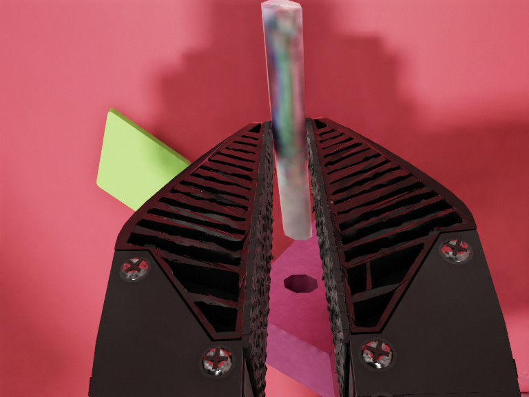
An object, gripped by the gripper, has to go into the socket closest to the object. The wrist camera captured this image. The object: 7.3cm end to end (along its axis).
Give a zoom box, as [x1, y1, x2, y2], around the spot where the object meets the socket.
[190, 140, 430, 380]
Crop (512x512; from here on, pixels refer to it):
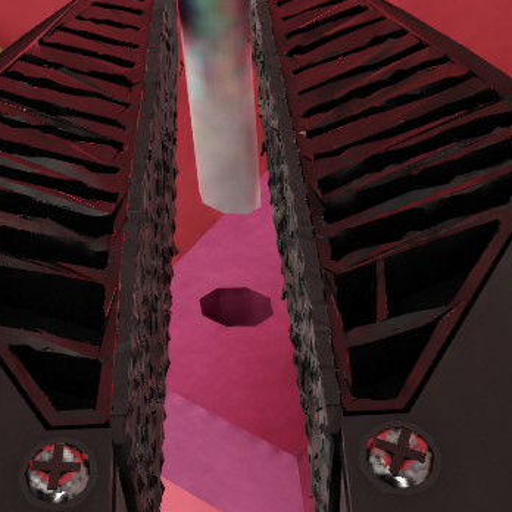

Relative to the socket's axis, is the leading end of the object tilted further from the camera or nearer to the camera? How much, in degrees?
further, 8°

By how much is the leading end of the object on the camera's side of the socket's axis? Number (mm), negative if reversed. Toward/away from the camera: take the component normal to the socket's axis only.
5.4

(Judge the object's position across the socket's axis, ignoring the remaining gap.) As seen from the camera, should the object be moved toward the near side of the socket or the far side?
far

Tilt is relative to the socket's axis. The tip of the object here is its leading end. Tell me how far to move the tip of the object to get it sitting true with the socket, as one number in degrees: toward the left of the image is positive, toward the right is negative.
-3°

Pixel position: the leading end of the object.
(229, 198)

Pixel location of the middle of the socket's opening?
(236, 306)

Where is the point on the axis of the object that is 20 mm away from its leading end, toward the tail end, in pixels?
(222, 97)

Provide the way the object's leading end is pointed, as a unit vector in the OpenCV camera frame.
[0.09, 0.70, 0.71]

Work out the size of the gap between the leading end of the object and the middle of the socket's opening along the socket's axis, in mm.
27.4 mm

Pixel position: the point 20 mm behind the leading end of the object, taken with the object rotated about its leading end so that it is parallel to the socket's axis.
(212, 85)

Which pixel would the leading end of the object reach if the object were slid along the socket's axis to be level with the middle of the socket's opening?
(250, 330)
